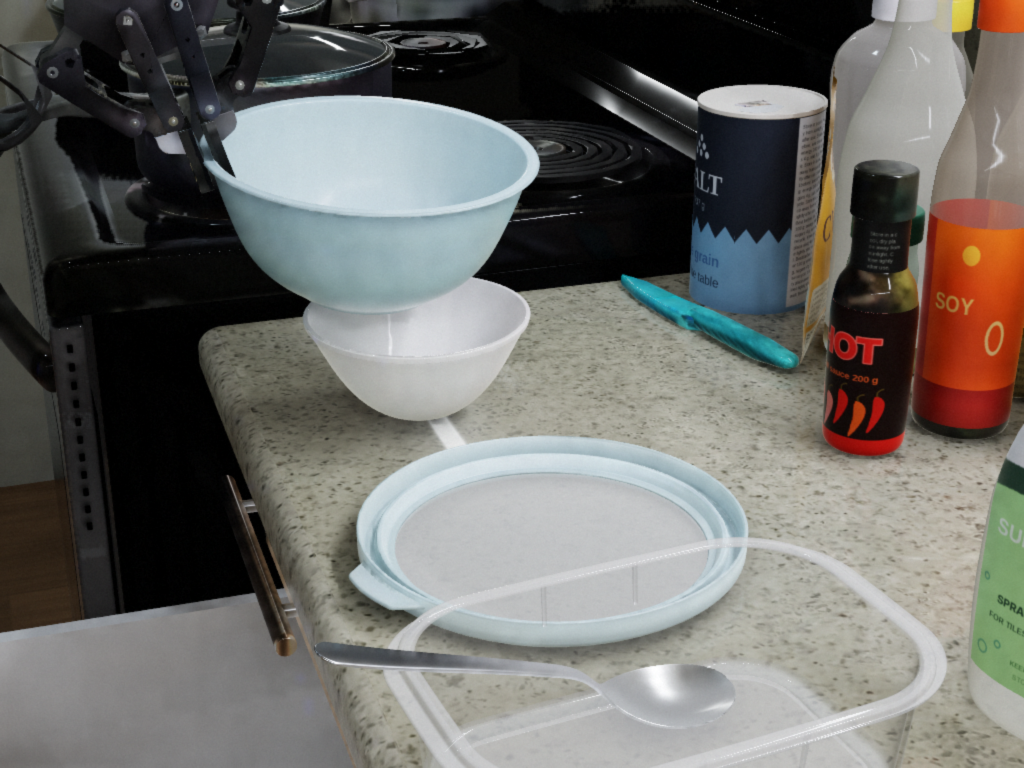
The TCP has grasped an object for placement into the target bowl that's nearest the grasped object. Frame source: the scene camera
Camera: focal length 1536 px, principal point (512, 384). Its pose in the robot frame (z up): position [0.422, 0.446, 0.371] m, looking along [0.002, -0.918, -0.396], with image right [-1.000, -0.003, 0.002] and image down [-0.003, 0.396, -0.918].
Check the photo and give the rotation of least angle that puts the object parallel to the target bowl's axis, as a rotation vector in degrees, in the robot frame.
[5, 4, 0]
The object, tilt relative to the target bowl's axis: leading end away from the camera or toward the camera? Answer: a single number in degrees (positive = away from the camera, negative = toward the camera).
+5.1
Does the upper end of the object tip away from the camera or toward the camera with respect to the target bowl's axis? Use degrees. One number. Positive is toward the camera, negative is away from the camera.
+5.1
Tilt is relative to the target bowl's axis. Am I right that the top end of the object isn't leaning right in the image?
No
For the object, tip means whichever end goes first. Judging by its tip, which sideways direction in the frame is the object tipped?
Left
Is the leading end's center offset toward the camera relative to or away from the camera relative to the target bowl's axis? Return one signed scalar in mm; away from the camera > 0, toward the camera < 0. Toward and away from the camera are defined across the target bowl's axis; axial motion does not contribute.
+18.3
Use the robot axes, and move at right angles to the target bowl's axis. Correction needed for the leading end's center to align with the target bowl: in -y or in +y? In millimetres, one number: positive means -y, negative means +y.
-15.8
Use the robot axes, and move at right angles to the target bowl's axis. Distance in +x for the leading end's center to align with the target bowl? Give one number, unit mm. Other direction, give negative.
-29.7
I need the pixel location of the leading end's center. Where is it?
(366, 284)
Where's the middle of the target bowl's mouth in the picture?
(416, 314)
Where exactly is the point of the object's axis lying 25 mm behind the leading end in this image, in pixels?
(367, 244)
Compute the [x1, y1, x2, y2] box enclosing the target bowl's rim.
[309, 278, 523, 355]
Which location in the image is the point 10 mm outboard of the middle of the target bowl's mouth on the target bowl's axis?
(416, 298)
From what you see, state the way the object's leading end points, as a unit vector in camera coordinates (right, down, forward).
[-0.08, 0.88, 0.47]
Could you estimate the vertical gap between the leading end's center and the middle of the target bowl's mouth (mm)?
12.4
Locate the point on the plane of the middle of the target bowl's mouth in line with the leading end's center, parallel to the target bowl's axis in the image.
(366, 304)
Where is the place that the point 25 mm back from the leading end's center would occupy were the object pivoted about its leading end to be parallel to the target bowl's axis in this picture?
(364, 242)
